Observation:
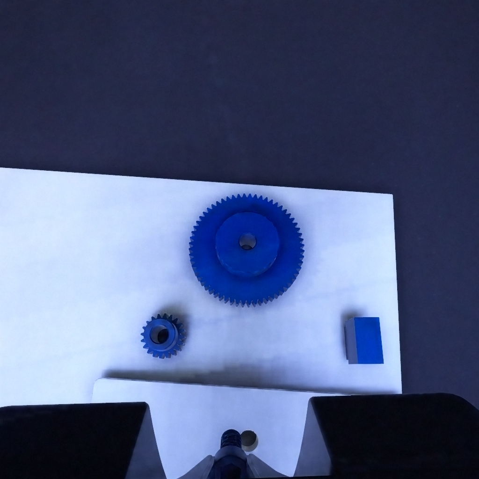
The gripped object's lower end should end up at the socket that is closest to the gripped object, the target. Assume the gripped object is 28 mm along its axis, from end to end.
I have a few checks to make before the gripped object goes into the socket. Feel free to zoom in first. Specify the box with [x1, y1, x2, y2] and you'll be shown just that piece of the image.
[190, 379, 290, 479]
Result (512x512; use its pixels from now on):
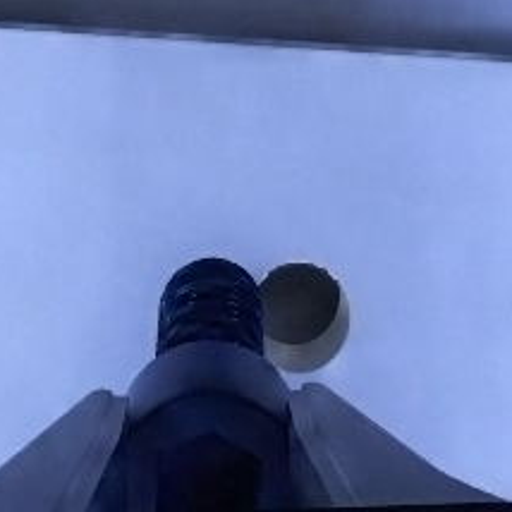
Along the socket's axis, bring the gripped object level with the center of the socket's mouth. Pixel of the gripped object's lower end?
[209, 256]
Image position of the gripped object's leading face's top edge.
[211, 253]
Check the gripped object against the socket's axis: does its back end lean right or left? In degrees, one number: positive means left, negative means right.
1
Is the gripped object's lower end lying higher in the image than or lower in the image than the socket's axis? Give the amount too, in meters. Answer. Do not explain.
Higher, 0.0051 m
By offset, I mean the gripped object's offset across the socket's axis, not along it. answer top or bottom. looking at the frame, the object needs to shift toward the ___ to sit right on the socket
bottom
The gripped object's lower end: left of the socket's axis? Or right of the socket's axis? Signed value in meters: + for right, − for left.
-0.0081
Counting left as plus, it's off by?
8.1 mm
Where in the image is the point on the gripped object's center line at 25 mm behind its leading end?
[208, 465]
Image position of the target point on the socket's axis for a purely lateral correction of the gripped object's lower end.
[315, 377]
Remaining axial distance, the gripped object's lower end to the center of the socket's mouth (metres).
Unclear when looking along the axis: probably 0.0150 to 0.0380 m. A look from the side would help.
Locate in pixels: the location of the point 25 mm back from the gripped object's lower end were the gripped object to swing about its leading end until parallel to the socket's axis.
[212, 366]
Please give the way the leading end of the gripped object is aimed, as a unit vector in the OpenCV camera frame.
[-0.01, 0.05, 1.00]
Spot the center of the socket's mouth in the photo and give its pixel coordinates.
[299, 316]
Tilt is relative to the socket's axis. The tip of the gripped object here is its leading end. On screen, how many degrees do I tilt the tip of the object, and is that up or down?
14°, down
